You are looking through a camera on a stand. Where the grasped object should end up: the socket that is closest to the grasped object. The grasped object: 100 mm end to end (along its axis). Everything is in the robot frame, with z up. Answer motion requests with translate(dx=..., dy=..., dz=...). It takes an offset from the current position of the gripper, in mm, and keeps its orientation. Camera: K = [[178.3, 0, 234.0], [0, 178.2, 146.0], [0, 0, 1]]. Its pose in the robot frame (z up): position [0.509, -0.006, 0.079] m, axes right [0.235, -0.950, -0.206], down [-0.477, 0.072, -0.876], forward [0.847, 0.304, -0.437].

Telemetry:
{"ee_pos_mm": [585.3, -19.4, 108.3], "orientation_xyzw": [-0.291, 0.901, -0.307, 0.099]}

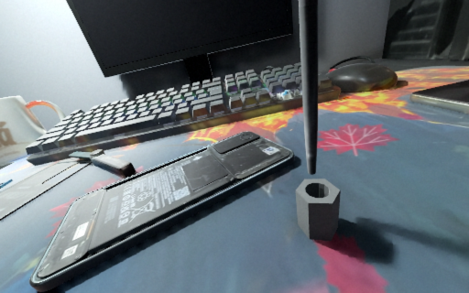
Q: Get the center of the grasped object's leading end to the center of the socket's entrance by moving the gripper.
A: translate(dx=-11.6, dy=-0.7, dz=-0.5)
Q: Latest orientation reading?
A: [-0.291, 0.901, -0.307, 0.099]
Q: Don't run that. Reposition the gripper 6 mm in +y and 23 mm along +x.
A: translate(dx=23.0, dy=6.0, dz=0.0)
